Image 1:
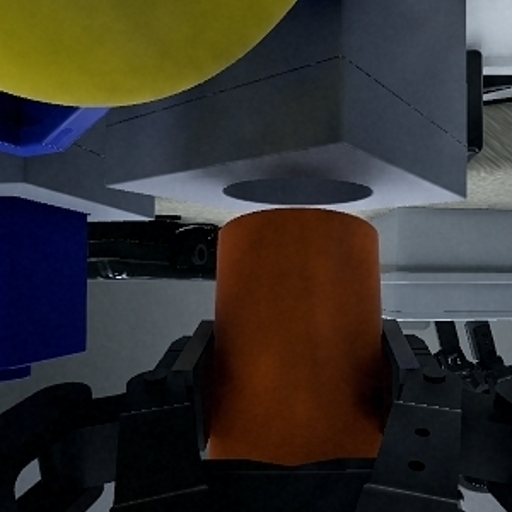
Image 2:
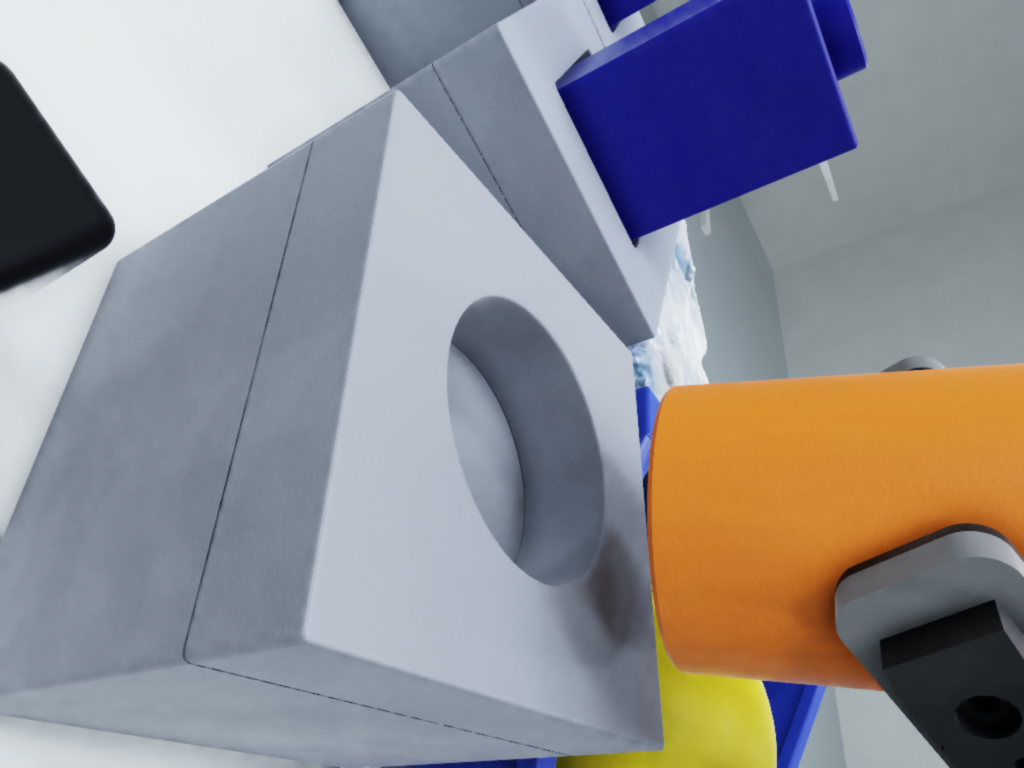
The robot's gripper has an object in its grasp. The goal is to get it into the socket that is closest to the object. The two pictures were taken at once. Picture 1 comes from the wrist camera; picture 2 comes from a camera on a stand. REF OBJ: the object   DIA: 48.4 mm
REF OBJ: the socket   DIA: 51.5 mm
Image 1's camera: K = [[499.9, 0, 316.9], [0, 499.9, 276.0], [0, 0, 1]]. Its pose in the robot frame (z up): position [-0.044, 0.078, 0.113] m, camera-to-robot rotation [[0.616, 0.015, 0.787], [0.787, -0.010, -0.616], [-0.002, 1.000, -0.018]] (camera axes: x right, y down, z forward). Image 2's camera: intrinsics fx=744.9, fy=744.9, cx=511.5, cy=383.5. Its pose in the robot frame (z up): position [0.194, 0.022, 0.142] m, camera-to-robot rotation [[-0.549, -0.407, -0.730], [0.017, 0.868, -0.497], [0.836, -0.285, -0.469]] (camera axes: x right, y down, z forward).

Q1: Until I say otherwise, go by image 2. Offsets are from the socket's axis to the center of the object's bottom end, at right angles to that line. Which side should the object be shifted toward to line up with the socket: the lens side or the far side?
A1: the lens side

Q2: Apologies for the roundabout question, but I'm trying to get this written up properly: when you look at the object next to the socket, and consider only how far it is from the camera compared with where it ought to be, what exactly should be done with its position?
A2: Move it closer to the camera

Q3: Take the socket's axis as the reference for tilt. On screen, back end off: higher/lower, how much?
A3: Lower, 12.6°

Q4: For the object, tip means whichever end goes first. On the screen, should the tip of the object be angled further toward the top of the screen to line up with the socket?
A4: No

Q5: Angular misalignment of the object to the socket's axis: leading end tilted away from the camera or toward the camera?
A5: toward

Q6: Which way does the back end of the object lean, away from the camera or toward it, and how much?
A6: Away from the camera, 6.0 degrees.

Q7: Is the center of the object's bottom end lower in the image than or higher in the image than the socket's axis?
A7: lower

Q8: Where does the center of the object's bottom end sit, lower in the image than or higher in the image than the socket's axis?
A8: lower
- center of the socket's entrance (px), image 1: (298, 193)
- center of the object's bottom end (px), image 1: (298, 237)
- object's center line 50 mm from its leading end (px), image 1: (298, 406)
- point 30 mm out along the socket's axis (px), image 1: (298, 278)
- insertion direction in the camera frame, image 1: [0.00, -1.00, 0.02]
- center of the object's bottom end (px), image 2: (680, 524)
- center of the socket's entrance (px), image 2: (538, 435)
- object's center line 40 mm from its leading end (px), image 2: (943, 527)
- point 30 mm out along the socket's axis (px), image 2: (698, 387)
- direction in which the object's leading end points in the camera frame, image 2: [-0.91, 0.07, 0.40]
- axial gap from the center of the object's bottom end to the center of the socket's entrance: 18 mm
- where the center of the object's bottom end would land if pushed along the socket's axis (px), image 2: (590, 543)
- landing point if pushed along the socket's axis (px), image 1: (298, 180)

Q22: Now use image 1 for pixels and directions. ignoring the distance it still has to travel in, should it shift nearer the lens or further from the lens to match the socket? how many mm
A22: further from the lens, 23 mm
